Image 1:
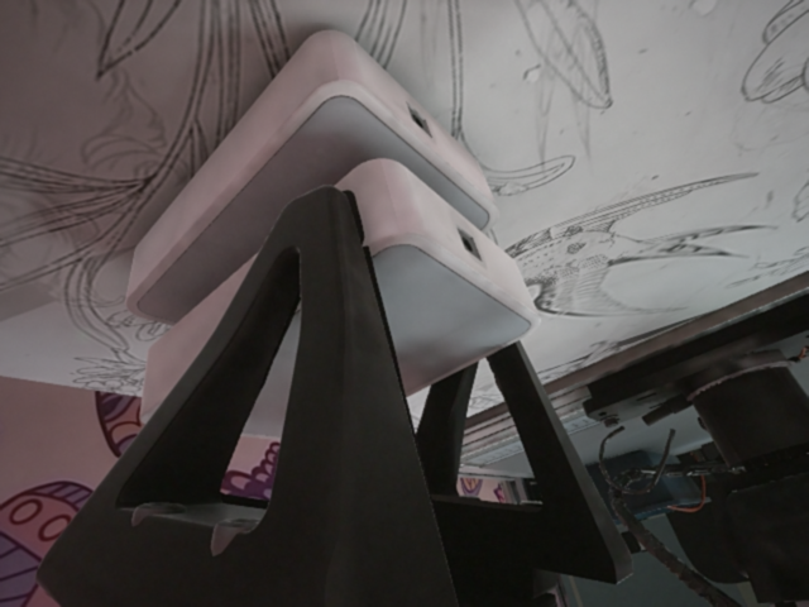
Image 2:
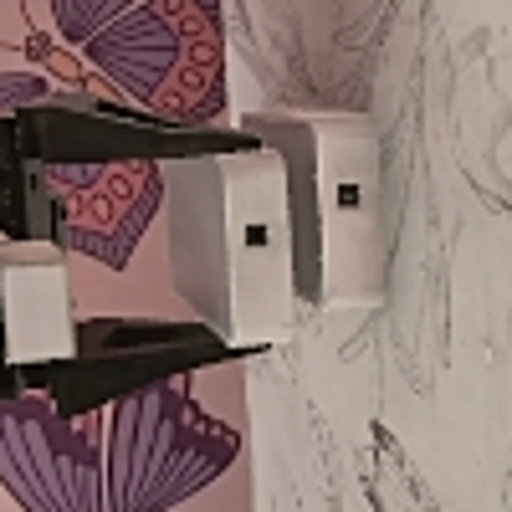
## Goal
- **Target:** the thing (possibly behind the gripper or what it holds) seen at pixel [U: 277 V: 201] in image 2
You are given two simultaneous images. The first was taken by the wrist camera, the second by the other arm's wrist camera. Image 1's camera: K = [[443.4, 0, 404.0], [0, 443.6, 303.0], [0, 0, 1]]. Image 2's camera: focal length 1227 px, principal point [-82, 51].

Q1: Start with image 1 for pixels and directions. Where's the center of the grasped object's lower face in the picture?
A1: [332, 308]

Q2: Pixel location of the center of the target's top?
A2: [312, 265]

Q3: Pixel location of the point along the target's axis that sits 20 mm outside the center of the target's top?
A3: [318, 322]

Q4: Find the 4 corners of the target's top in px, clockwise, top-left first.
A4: [338, 61], [511, 218], [299, 360], [113, 312]

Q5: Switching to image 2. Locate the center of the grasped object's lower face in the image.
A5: [251, 228]

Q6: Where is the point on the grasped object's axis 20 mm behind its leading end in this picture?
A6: [199, 232]

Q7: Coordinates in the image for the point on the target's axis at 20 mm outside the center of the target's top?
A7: [224, 204]

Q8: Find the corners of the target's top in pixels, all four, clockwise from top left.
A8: [236, 111], [315, 114], [327, 314], [246, 272]

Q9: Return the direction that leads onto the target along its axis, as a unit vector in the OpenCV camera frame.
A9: [1.00, -0.05, 0.01]

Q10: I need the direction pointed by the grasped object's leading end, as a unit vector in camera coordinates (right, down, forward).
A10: [1.00, -0.07, 0.02]

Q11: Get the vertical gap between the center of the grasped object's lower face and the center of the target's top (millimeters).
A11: 9 mm

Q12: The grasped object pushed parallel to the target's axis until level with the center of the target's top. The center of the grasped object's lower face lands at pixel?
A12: [276, 227]

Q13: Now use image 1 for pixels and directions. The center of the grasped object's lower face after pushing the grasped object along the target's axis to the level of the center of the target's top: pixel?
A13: [329, 283]

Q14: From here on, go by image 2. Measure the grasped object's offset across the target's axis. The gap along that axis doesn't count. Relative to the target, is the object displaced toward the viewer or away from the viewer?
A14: Away from the viewer

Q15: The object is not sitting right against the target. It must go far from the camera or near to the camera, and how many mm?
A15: Near to the camera, by 5 mm.

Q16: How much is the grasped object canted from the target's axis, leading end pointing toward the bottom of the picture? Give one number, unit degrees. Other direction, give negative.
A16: -1

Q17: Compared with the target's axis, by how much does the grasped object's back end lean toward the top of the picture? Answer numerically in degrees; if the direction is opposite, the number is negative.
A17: -1

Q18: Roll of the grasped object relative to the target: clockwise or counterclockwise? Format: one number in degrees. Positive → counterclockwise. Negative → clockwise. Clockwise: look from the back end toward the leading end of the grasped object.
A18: -2

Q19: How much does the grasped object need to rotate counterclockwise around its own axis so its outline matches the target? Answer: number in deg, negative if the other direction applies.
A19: +2

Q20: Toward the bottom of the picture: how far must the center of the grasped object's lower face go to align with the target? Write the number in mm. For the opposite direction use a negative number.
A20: -10

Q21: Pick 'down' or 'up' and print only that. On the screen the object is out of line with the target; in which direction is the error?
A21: down

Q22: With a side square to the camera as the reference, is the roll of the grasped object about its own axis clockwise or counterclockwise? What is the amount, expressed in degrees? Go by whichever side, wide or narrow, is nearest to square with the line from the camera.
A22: clockwise, 9°
